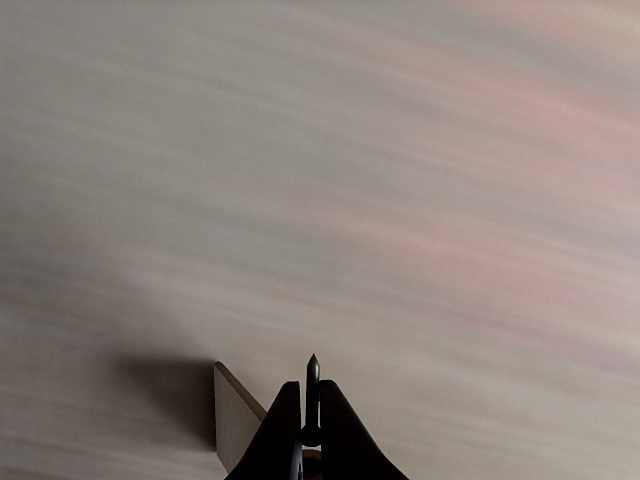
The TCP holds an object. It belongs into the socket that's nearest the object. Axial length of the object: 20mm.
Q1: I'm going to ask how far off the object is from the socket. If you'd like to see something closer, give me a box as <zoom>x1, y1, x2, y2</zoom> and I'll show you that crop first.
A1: <zoom>220, 270, 430, 480</zoom>
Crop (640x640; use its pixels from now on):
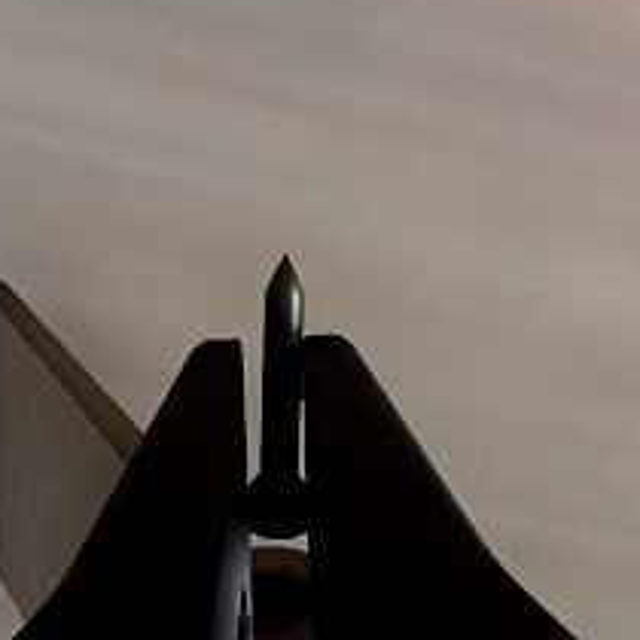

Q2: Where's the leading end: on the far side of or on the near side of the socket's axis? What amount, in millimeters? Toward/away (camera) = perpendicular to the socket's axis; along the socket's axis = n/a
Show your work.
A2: Leading end at [277, 513], socket at [270, 602]
Gap along the axis ≈ 8.9 mm
Pushed straight in, it lands at [275, 620]
Its miss has a component of 18.6 px to the near side
Scale that way ≈ 9.58 px/mm
Offset = 18.6 / 9.58 = 1.9 mm
=> 1.9 mm to the near side

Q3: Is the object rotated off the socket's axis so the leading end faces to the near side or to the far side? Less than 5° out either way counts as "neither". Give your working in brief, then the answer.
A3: If it were straight, the object would be seen about 54° from end-on
It's seen about 55° from end-on
Its rear end leans 55 - 54 = 1° to the far side, so its leading end points to the near side
=> neither

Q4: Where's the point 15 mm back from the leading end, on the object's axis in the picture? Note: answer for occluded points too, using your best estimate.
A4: [283, 319]

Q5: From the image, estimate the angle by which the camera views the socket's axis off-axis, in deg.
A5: 51

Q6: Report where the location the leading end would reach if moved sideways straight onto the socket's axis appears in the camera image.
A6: [272, 496]
